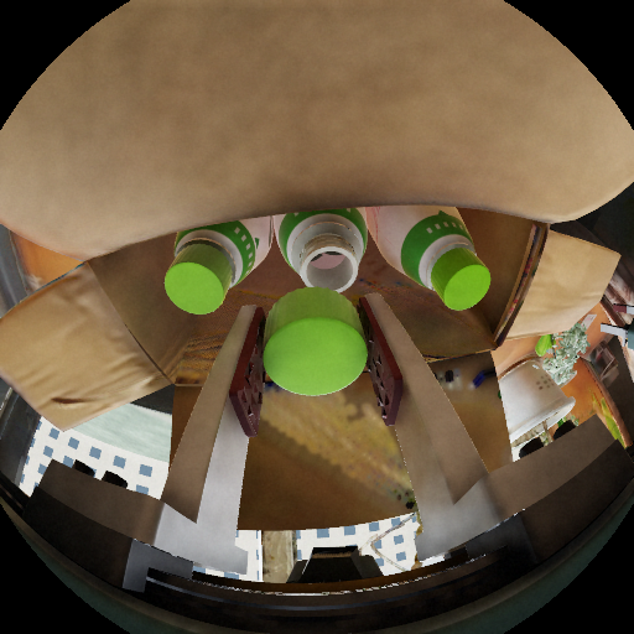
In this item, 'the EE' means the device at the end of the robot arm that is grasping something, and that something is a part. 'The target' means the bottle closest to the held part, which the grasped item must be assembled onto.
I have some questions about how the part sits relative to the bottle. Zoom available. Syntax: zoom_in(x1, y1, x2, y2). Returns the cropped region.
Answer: zoom_in(190, 210, 400, 420)
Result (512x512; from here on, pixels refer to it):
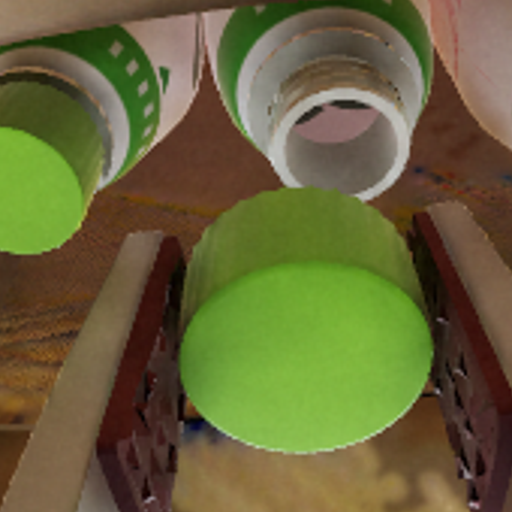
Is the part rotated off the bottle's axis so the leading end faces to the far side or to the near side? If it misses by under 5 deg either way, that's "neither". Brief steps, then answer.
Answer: If it were straight, the part would be seen about 45° from end-on
It's seen about 35° from end-on
Its back end leans 45 - 35 = 10° to the near side, so its leading end points to the far side
Answer: far side
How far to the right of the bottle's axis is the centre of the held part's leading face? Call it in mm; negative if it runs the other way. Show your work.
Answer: Leading end at (300,290), bottle at (341,150)
Gap along the axis ≈ 33.6 mm
Pushed straight on, it lands at (291,156)
Its miss has a component of 50.7 px left
Scale that way ≈ 5.6 px/mm
Offset = 50.7 / 5.6 = 9.1 mm
Answer: -9.1
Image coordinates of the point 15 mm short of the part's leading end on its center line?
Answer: (306,364)
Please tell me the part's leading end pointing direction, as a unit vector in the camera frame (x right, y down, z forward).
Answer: [-0.06, -0.53, 0.84]
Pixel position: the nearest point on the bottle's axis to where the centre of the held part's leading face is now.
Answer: (366,283)
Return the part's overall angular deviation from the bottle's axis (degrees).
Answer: 10 deg
